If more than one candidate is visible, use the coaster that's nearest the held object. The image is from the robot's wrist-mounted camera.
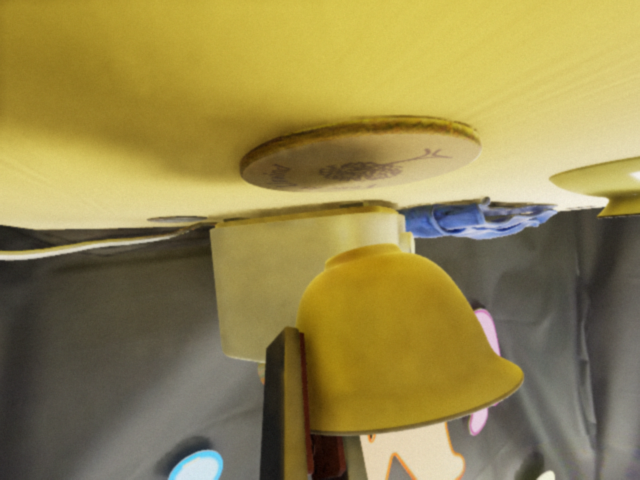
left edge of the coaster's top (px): x=248, y=184
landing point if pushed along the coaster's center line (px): x=355, y=175
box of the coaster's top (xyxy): [240, 132, 481, 192]
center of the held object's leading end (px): x=360, y=255
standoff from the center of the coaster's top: 36 mm

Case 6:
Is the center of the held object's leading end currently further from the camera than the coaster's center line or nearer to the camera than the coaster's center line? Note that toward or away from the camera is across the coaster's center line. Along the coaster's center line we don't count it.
further

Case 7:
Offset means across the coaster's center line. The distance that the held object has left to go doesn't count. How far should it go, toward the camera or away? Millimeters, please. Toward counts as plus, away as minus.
+4 mm
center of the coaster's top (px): x=355, y=173
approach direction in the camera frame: [-0.07, -1.00, -0.01]

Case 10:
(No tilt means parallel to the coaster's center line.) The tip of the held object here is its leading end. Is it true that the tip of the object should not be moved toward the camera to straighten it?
No

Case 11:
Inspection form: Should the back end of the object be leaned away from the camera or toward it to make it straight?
The back end should be leaned 15° away from the camera.
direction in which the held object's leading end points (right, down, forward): [-0.21, -0.94, 0.27]
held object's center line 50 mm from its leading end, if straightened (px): x=368, y=364
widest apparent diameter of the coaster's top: 243 px
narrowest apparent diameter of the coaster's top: 55 px

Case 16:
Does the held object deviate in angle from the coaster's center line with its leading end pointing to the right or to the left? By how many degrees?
left, 10 degrees

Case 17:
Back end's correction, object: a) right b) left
b
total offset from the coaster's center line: 4 mm
